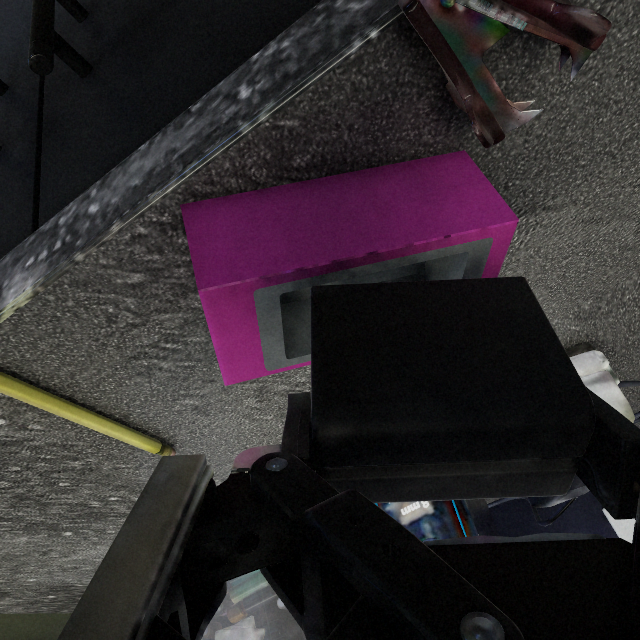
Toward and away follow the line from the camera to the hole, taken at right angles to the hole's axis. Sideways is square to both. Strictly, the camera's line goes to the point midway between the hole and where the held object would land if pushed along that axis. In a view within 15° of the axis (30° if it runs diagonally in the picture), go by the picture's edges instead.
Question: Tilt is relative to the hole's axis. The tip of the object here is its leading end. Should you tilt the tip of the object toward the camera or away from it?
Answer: toward
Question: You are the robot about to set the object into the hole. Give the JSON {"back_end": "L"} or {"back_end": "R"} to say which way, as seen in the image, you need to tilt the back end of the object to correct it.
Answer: {"back_end": "R"}
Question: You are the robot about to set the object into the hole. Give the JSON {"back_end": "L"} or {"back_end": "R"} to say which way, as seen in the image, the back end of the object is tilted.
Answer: {"back_end": "L"}
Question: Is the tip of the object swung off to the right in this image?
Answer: Yes.
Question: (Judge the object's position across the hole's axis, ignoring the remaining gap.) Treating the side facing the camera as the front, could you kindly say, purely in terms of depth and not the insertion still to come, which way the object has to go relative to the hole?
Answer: Toward the back
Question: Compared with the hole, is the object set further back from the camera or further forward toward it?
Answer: Further forward
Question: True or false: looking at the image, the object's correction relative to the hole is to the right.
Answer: False
